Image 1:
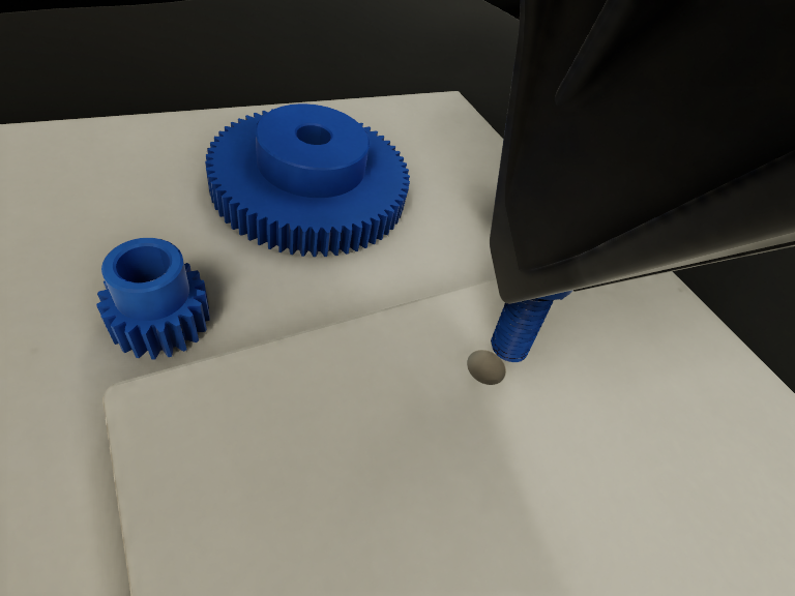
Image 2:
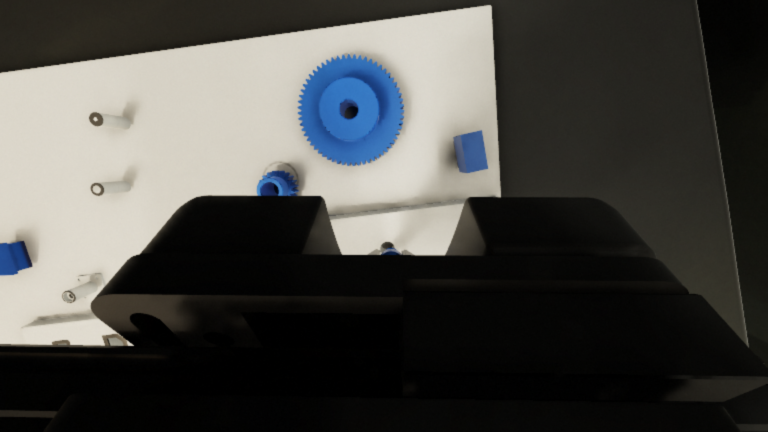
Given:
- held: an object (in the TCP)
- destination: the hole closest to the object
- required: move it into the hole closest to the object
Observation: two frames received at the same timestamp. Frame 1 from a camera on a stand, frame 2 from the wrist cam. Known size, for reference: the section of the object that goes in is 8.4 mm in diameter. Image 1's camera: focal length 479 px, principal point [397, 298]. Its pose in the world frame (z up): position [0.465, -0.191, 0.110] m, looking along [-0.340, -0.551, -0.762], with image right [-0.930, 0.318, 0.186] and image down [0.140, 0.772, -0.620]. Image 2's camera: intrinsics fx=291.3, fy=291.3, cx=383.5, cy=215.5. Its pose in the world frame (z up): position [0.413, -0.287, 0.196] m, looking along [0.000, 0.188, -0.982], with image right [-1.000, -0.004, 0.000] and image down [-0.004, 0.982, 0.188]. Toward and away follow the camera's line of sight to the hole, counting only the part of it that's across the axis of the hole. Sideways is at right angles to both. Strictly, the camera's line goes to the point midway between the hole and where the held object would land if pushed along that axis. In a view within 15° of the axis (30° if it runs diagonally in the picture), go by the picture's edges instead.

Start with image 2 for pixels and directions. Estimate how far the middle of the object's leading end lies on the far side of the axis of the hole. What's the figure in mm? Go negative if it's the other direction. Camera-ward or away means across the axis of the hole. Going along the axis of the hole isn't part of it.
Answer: 1
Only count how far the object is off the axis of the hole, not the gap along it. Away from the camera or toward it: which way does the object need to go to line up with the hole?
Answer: toward
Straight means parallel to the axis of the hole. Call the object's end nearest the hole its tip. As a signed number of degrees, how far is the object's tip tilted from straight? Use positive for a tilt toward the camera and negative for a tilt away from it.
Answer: -8°
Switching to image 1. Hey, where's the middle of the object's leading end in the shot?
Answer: [509, 347]
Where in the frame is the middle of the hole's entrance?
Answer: [486, 366]
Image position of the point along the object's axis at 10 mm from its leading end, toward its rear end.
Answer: [522, 315]
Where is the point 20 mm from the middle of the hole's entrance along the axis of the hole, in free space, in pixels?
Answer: [519, 314]
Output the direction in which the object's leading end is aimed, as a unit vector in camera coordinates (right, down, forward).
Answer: [-0.11, 0.72, 0.68]
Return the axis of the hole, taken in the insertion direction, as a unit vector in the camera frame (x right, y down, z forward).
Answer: [-0.19, 0.62, 0.76]
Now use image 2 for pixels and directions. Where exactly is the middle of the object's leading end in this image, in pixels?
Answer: [391, 254]
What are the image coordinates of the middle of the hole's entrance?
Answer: [387, 248]
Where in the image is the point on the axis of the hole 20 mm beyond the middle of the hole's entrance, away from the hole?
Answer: [387, 259]
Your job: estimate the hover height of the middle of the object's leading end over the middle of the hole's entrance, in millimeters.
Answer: 8 mm
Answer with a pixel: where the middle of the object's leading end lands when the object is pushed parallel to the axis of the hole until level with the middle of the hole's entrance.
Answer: [390, 249]
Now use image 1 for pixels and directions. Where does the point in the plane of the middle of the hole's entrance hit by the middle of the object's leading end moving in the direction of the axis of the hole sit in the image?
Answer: [495, 367]
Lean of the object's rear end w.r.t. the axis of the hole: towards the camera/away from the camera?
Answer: Away
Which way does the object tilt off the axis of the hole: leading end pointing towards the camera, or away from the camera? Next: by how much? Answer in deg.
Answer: Towards, 4°
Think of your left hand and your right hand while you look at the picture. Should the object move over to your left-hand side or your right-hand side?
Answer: It should move over to the left-hand side.
